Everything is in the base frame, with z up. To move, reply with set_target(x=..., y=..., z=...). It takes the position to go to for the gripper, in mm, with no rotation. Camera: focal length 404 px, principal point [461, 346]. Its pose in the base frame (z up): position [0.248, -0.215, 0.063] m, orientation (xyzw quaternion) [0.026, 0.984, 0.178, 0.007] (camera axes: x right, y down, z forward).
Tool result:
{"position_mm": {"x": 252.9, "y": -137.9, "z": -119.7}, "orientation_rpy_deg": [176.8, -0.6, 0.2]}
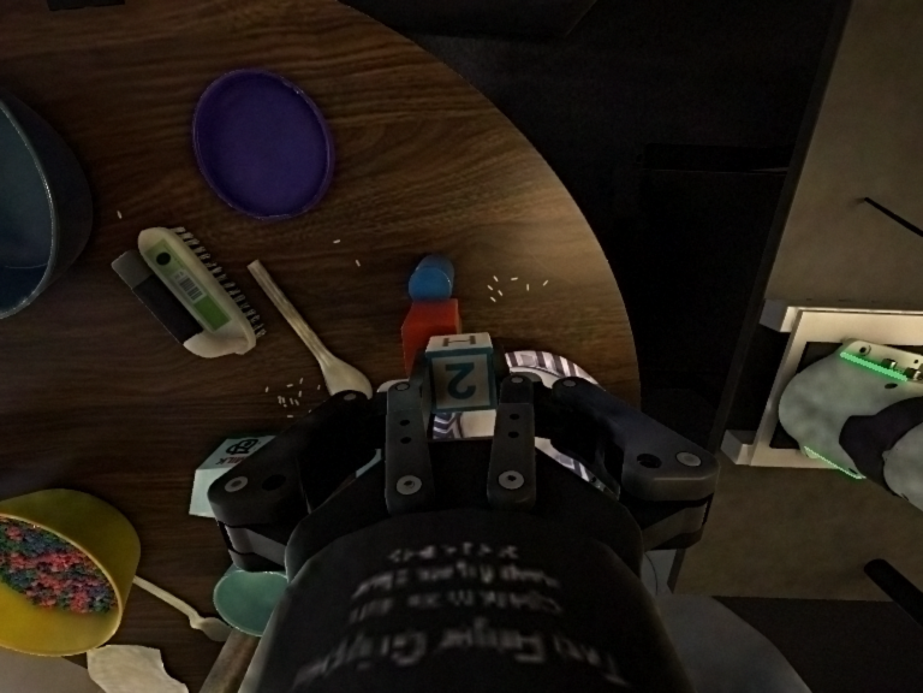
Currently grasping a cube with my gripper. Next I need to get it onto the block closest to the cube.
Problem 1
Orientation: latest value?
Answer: [176.8, -0.6, 0.2]

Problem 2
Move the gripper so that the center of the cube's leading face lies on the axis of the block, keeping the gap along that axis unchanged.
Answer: set_target(x=269.9, y=-140.9, z=-119.7)
